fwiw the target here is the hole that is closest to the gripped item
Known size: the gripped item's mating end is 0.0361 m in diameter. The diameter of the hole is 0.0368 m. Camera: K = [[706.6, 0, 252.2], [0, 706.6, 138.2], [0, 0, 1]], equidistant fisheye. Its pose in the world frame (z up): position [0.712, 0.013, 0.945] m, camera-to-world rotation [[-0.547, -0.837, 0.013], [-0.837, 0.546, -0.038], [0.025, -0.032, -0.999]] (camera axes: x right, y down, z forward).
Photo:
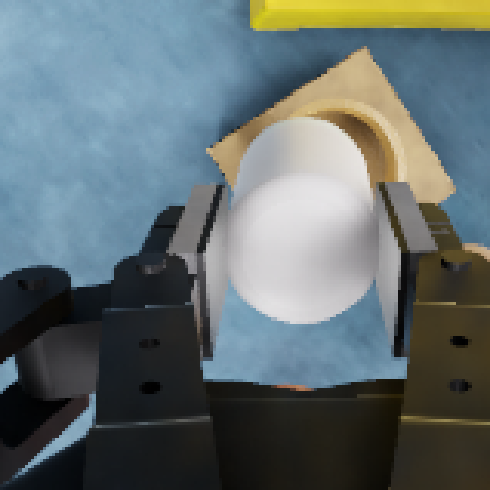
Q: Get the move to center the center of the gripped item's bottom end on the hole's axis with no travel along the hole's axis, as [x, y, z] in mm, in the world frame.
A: [-3.5, -11.3, 0.0]
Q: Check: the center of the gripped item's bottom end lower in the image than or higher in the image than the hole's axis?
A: lower
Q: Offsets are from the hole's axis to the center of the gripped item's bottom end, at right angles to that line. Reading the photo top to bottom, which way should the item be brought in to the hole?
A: Toward the top
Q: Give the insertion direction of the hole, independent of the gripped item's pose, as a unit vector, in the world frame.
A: [0.00, 0.00, -1.00]
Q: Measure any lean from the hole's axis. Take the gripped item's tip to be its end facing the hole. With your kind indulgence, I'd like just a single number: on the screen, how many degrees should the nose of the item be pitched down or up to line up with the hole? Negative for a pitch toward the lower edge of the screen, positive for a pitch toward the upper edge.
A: -12.7°
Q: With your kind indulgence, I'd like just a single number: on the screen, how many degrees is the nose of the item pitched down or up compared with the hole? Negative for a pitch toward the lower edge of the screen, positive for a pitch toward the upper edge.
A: +12.7°
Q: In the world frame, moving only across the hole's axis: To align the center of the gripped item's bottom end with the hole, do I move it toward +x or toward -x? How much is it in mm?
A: 3.5 mm -x
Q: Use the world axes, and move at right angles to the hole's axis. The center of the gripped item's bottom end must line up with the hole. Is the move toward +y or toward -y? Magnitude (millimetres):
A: 11.3 mm -y
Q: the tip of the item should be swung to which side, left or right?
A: left
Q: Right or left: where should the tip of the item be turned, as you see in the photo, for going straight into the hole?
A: left
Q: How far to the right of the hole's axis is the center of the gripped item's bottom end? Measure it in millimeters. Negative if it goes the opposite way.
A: -11.4
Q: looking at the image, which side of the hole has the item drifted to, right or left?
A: left
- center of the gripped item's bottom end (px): (302, 180)
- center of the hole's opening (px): (336, 168)
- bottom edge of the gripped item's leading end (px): (302, 241)
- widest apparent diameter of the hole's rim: 124 px
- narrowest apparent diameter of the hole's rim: 120 px
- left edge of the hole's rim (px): (275, 168)
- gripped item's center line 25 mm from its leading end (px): (304, 205)
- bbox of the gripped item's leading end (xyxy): [238, 117, 366, 241]
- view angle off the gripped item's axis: 14.3°
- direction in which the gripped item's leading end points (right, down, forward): [0.06, -0.19, 0.98]
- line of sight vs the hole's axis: 8.3°
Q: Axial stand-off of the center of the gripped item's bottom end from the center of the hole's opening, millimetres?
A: Hard to tell when looking along the axis: about 0 to 16 mm. A side view would help.
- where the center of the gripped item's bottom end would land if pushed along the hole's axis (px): (298, 179)
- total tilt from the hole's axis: 13.6°
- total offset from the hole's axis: 11.8 mm
